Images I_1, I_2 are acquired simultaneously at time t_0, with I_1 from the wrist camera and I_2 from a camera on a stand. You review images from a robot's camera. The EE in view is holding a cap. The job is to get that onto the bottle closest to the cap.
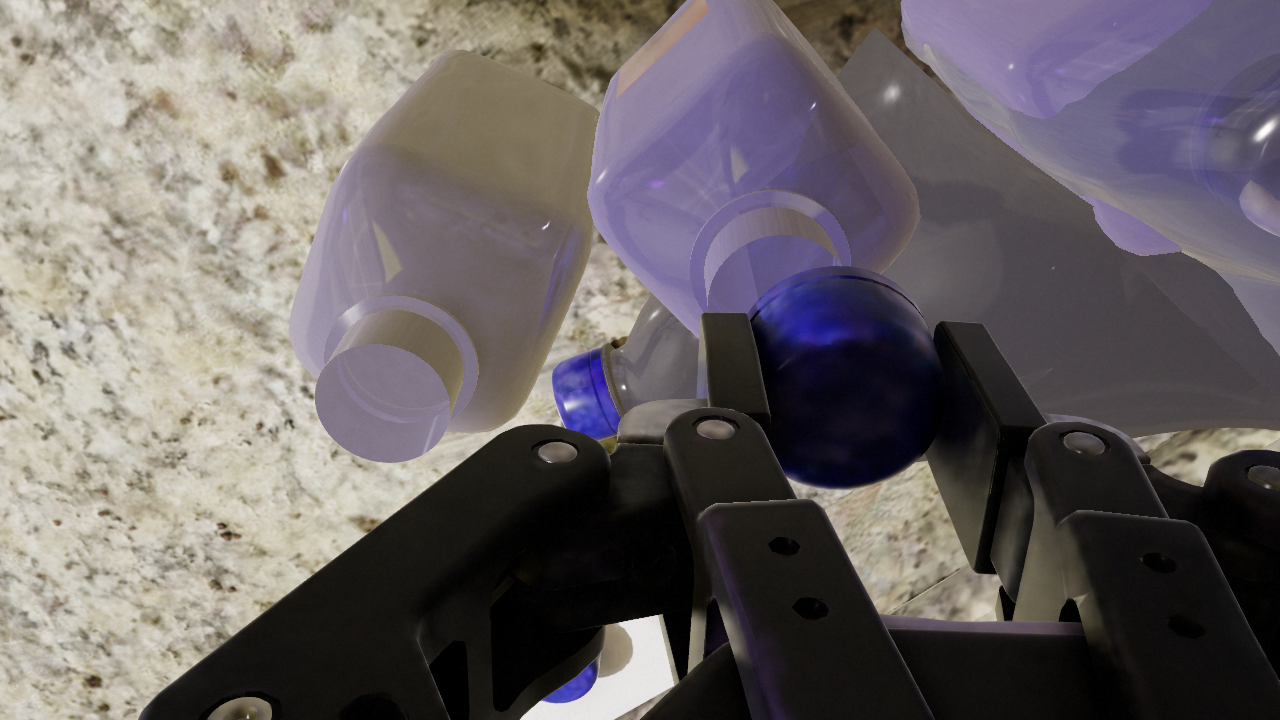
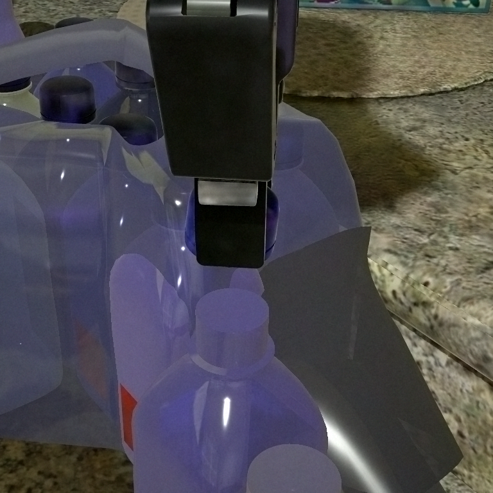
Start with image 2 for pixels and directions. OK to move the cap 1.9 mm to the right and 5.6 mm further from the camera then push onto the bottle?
Not yet. That move goes the wrong way. Tilt the cap's rear end 5 degrees to the left, pivoting on its leading end. Move the cap 1.9 mm to the right and 5.6 mm nearer to the camera. Then push it straight on.

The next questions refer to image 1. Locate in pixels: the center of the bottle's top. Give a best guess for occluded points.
(778, 302)

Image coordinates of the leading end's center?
(830, 351)

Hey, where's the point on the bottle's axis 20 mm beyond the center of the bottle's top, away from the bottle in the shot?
(792, 350)

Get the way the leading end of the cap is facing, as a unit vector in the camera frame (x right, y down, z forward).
[0.03, -0.52, 0.85]

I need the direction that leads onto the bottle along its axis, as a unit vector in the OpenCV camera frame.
[0.01, -0.44, 0.90]

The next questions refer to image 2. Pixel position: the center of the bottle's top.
(232, 309)

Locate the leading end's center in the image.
(229, 241)

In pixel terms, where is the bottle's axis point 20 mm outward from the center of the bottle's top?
(234, 262)

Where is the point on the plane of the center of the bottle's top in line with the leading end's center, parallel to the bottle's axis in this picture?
(227, 299)

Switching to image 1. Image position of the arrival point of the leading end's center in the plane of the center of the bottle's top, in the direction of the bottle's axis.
(810, 292)
